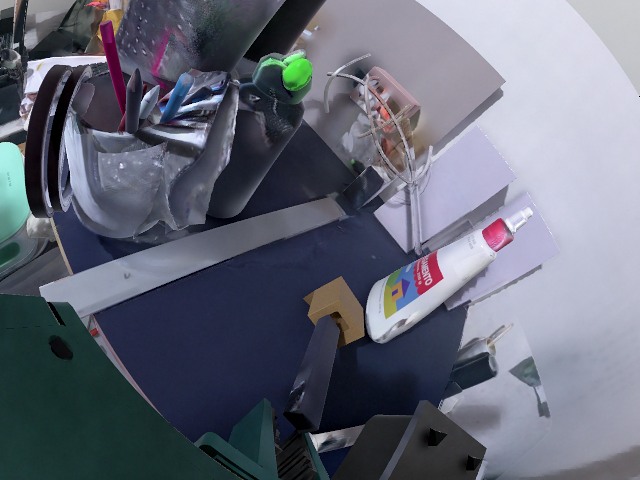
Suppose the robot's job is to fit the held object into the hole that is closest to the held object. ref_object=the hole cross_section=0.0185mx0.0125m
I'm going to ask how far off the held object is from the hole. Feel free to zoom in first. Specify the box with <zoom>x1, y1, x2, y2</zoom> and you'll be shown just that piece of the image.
<zoom>280, 270, 380, 370</zoom>
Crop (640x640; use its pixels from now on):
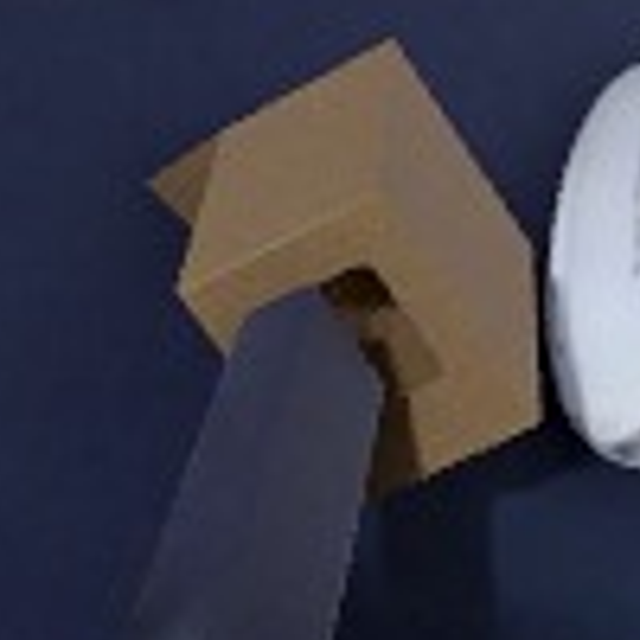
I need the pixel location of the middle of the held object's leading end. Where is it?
(314, 350)
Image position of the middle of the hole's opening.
(363, 339)
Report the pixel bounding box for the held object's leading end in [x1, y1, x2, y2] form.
[238, 276, 389, 420]
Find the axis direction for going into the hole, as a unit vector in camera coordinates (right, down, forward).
[0.11, -0.28, 0.95]
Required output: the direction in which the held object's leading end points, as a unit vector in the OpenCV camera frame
[0.17, -0.22, 0.96]
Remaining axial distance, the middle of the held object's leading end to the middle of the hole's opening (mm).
10 mm
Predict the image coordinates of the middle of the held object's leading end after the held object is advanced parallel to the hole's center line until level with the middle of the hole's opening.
(321, 304)
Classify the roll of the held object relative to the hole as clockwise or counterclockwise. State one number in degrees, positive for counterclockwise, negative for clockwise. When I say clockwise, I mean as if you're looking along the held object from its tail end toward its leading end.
+0.1
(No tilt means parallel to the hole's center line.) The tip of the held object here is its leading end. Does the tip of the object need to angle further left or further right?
Further left
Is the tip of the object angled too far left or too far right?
Too far right
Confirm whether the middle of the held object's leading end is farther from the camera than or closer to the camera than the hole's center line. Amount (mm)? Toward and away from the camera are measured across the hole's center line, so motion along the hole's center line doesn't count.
4 mm closer
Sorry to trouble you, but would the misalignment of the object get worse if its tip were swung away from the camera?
Yes
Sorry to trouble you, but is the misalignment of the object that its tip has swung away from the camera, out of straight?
Yes
